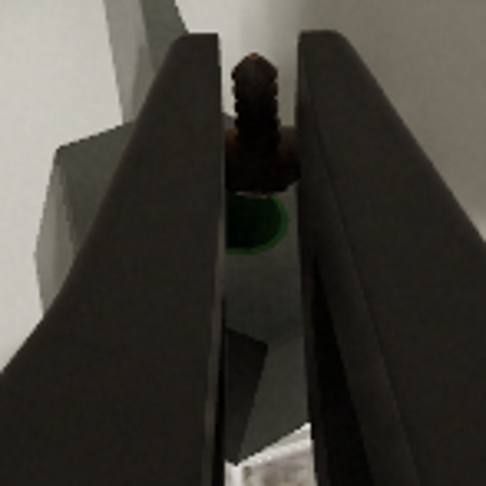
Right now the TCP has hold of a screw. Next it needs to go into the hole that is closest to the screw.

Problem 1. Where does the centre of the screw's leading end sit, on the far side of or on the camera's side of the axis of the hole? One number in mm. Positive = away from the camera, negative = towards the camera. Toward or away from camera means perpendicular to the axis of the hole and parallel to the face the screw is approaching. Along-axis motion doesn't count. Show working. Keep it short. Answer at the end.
Leading end at (259, 175), hole at (225, 209)
Gap along the axis ≈ 10.5 mm
Pushed straight in, it lands at (229, 290)
Its miss has a component of 76.8 px towards the camera
Scale that way ≈ 8.32 px/mm
Offset = 76.8 / 8.32 = 9.2 mm
So: -9.2

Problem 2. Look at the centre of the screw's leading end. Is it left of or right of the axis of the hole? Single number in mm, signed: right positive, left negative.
1.9

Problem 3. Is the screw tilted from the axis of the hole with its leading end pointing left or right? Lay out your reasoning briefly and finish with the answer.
Leading end at (259, 175)
10 mm back along its center line: (253, 66)
If it were straight, that would be at (289, 58)
The difference has a component of 33.1 px left
At about 14.34 px/mm, that's 33.1 / 14.34 = 2.3 mm
Its tail end leans asin(2.3 / 10) = 13° that way, so its leading end points right
So: Right

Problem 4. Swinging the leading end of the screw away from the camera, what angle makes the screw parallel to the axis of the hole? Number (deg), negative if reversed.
-10
